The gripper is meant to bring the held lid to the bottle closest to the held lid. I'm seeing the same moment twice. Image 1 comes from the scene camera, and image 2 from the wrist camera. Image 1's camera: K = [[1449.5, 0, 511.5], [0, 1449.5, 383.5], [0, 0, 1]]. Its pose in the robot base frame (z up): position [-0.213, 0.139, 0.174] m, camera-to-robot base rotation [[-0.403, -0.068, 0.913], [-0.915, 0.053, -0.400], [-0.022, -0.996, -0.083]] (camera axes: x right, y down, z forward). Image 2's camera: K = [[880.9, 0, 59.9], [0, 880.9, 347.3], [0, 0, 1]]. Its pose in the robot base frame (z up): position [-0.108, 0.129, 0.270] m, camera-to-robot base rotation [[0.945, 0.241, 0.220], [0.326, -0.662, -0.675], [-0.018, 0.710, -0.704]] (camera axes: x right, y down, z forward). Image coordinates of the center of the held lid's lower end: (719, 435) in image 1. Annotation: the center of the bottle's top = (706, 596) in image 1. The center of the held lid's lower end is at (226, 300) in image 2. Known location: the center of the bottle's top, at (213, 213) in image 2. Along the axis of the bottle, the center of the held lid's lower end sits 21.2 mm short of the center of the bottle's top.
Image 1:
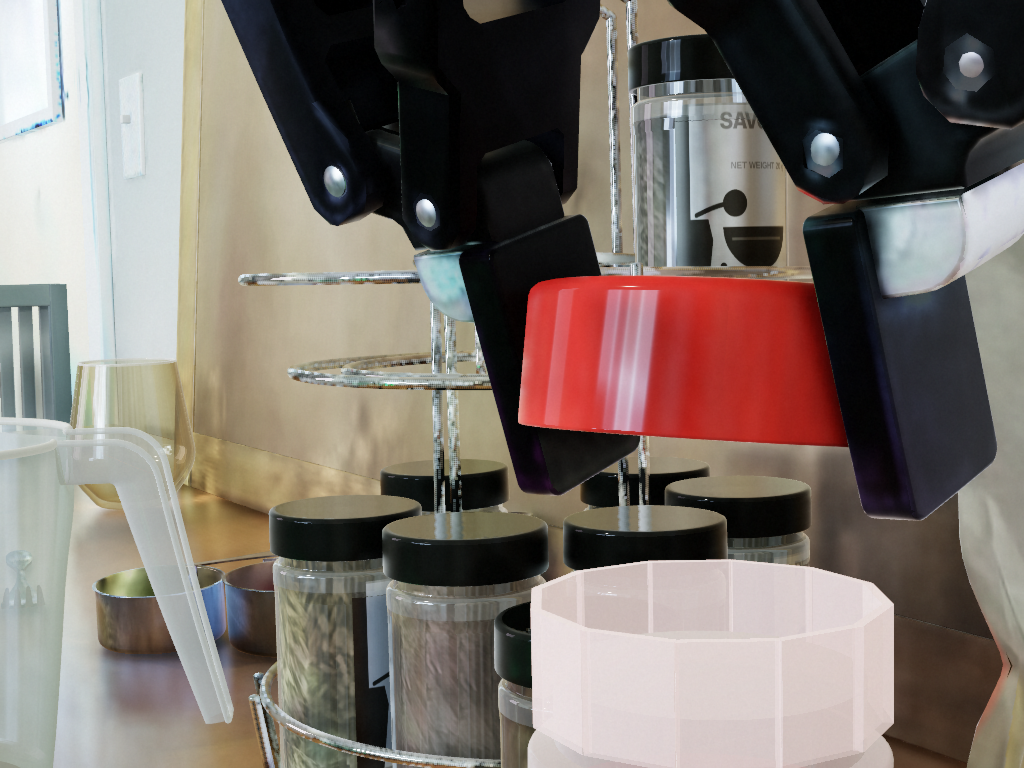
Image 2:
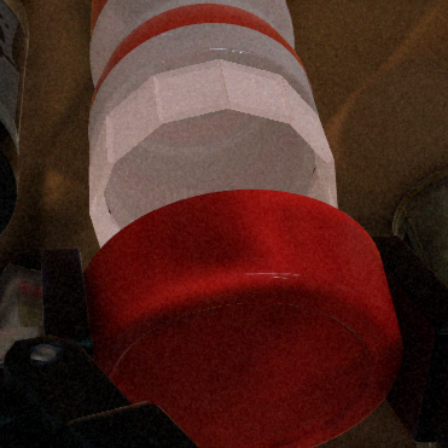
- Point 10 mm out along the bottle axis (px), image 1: (705, 522)
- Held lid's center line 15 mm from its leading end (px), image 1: (726, 324)
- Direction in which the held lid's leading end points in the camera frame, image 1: [-0.06, 1.00, 0.00]
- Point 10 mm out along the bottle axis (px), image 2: (218, 245)
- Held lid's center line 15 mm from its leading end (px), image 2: (235, 366)
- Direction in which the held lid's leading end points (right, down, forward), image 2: [0.01, -0.79, 0.62]
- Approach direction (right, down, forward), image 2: [0.02, -0.71, 0.70]
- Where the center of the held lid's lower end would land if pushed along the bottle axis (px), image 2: (214, 229)
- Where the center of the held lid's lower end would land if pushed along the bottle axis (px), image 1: (721, 590)
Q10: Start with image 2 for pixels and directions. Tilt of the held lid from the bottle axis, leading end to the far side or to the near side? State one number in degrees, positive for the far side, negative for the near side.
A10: -7
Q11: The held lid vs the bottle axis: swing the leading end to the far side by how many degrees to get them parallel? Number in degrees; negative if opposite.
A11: 7
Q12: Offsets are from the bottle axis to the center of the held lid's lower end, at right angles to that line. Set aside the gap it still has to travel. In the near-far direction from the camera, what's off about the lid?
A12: It's too far from the camera.
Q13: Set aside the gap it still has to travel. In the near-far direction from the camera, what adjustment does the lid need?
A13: Move it nearer the camera.
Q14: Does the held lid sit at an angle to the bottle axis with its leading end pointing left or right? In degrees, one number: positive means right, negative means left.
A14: 1
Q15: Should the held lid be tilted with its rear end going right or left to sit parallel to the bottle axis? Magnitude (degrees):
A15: Right, 1 degree
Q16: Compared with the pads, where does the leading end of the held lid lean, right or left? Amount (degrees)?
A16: Right, 3 degrees
